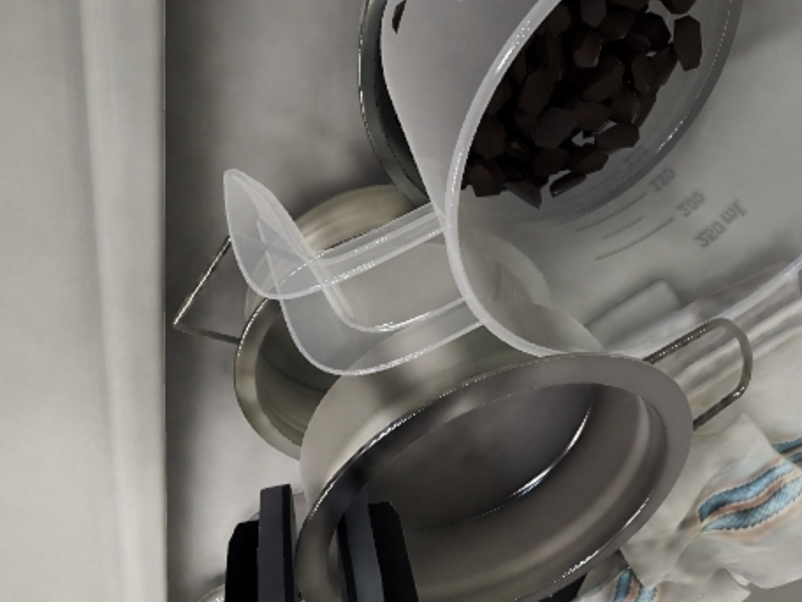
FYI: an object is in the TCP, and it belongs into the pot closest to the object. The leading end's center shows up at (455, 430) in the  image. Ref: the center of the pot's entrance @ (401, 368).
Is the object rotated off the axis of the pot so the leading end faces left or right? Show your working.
Leading end at (455, 430)
30 mm back along its center line: (504, 520)
If it were straight, that would be at (494, 525)
The difference has a component of 10.7 px right
At about 4.31 px/mm, that's 10.7 / 4.31 = 2.5 mm
Its back end leans asin(2.5 / 30) = 5° that way, so its leading end points left
Answer: left
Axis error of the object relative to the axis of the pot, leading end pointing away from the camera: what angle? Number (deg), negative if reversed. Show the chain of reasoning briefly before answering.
If it were straight, the object would be seen about 53° from end-on
It's seen about 52° from end-on
Its back end leans 53 - 52 = 1° towards the camera, so its leading end points away from the camera
Answer: 1
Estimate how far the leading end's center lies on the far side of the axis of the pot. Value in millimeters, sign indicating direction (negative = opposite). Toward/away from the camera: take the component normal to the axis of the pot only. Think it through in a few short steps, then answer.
Leading end at (455, 430), pot at (401, 368)
Gap along the axis ≈ 30.5 mm
Pushed straight in, it lands at (424, 354)
Its miss has a component of 4.9 px towards the camera
Scale that way ≈ 2.33 px/mm
Offset = 4.9 / 2.33 = 2.1 mm
Answer: -2.1
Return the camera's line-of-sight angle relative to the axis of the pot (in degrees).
46°
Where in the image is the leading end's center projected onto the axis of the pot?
(429, 445)
